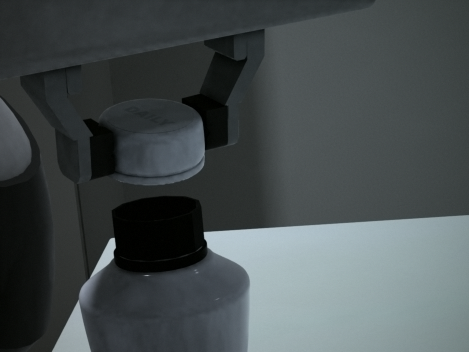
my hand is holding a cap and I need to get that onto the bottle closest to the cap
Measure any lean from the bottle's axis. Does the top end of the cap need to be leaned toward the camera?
No
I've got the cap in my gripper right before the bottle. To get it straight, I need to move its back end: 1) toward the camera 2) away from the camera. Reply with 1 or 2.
2
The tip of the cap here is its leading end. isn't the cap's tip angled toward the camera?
no
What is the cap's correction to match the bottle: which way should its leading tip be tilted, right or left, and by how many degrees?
Right, 5 degrees
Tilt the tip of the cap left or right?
Right
